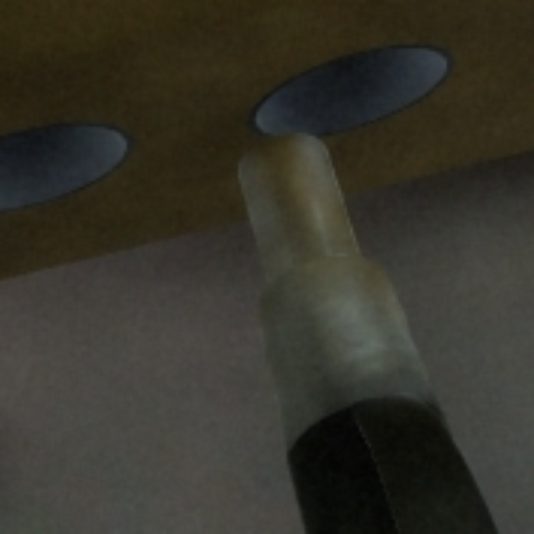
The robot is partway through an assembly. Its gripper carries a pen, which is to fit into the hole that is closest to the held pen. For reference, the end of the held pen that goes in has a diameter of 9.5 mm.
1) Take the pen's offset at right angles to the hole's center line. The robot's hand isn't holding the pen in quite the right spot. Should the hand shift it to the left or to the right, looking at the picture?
It should shift it to the right.
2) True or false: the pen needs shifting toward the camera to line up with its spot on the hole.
False
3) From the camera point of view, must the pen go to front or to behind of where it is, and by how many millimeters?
To behind, 4.1 mm
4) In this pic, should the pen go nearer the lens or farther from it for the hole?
Farther
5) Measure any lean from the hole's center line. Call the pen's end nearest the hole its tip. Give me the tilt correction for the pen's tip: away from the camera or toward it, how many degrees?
Toward the camera, 19°
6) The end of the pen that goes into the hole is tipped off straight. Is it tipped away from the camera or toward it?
away
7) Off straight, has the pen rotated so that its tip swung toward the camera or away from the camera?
Away from the camera
